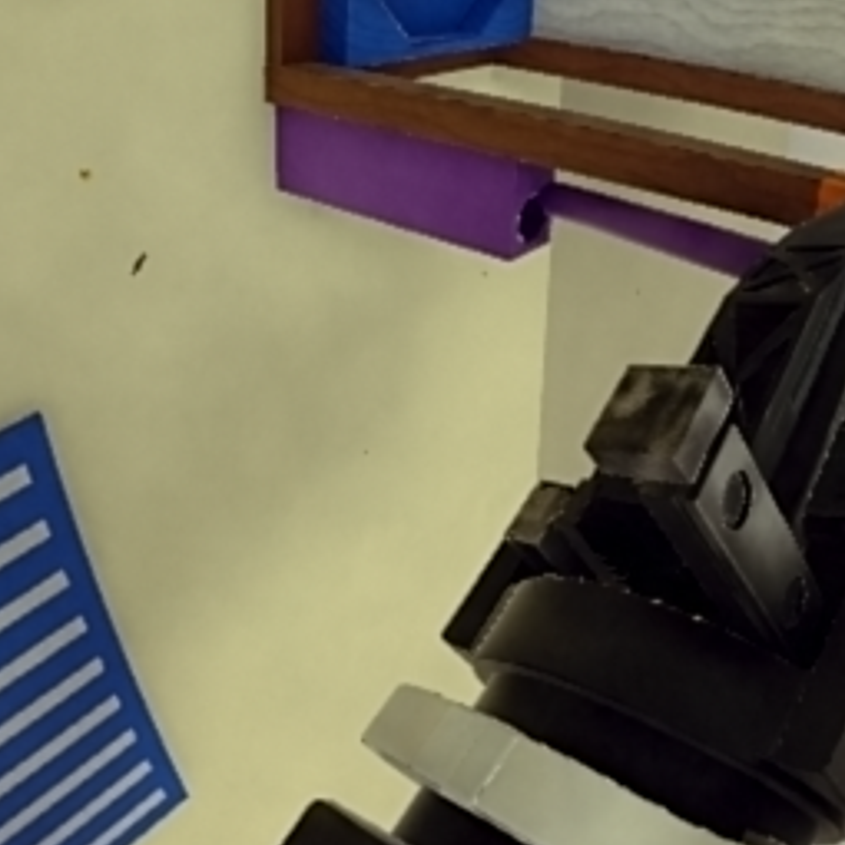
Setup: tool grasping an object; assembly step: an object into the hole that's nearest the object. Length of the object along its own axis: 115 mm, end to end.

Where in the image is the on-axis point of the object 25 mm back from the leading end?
[603, 212]
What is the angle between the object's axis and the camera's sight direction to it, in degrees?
34
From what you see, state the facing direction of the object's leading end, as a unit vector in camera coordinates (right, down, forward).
[-0.56, -0.23, 0.80]
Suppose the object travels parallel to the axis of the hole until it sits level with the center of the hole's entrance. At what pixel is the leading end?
[537, 192]
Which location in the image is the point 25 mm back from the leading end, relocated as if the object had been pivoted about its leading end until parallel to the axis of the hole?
[632, 218]
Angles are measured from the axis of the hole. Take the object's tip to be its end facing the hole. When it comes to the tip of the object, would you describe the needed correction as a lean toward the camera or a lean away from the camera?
Toward
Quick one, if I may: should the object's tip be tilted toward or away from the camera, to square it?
Toward
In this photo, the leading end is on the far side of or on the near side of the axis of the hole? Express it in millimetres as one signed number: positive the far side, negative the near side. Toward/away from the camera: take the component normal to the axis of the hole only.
-1.6
